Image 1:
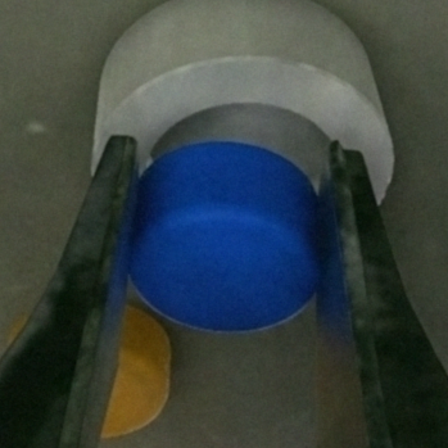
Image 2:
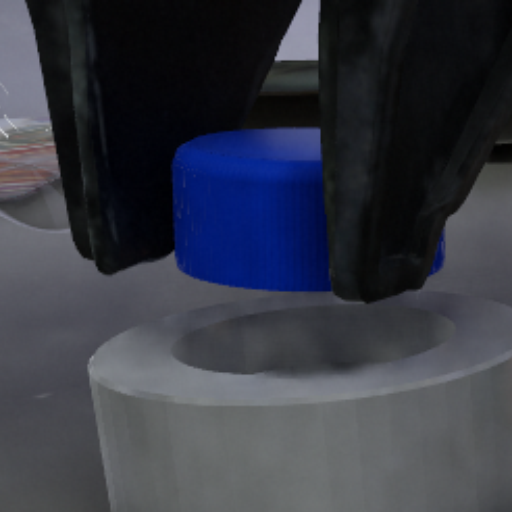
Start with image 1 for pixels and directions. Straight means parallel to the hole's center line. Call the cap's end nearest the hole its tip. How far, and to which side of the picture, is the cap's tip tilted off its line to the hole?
4.4° to the right
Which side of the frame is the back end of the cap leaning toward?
Left
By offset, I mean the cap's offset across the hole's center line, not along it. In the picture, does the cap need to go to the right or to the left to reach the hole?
It needs to go to the right.
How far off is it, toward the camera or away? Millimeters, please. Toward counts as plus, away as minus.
+4 mm
